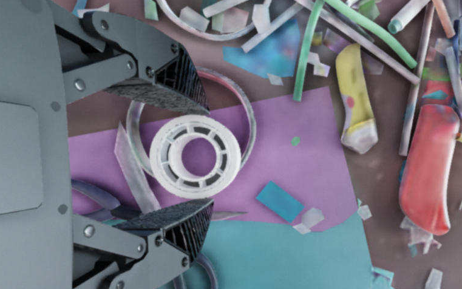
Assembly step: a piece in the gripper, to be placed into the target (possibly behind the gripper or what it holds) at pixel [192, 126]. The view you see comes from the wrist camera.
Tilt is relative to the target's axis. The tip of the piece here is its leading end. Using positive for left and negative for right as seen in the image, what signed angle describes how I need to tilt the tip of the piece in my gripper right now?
3°
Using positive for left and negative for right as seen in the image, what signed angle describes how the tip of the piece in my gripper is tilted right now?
-3°
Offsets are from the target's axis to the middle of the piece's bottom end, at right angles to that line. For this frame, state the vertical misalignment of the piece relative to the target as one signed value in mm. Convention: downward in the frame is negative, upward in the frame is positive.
-21 mm
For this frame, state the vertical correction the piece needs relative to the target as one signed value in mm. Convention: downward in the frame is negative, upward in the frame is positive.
+21 mm
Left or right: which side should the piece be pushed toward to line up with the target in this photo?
left
